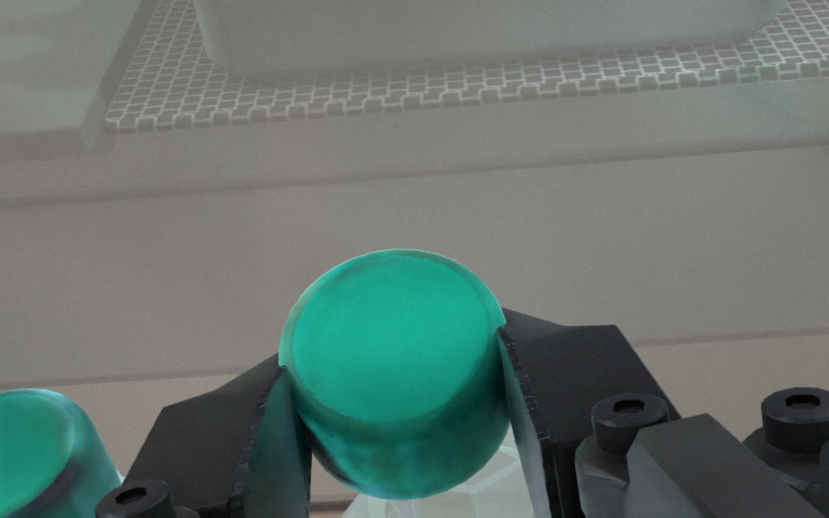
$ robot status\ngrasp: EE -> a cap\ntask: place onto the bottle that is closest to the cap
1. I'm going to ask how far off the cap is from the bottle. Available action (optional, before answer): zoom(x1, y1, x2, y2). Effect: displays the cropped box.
zoom(260, 128, 650, 518)
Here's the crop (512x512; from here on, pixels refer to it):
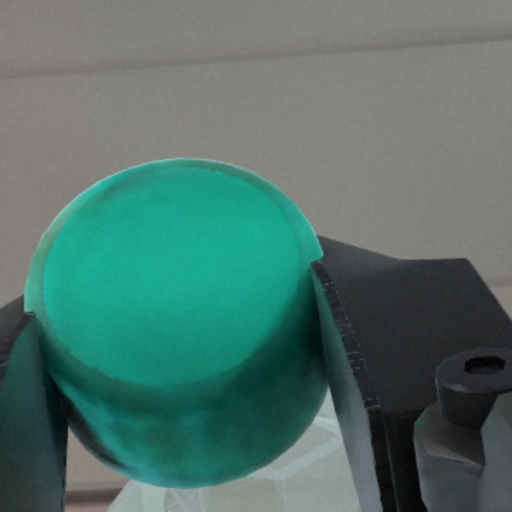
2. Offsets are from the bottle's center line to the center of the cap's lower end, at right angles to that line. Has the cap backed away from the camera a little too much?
No
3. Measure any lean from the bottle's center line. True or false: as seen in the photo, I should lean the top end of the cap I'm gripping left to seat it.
False
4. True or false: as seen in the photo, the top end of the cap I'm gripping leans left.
True
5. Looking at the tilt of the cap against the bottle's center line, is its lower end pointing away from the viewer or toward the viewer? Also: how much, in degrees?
Away, 12 degrees
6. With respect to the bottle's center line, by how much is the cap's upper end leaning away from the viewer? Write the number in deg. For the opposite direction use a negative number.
-12
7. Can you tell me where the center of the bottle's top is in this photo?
(259, 391)
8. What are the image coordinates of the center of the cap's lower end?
(193, 357)
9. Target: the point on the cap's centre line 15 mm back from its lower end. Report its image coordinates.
(173, 284)
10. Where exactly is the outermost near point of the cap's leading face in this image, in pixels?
(208, 488)
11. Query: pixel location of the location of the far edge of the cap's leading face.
(180, 243)
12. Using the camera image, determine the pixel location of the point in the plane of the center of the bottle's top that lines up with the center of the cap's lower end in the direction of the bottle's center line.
(201, 415)
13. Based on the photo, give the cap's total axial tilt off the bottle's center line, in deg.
13 degrees
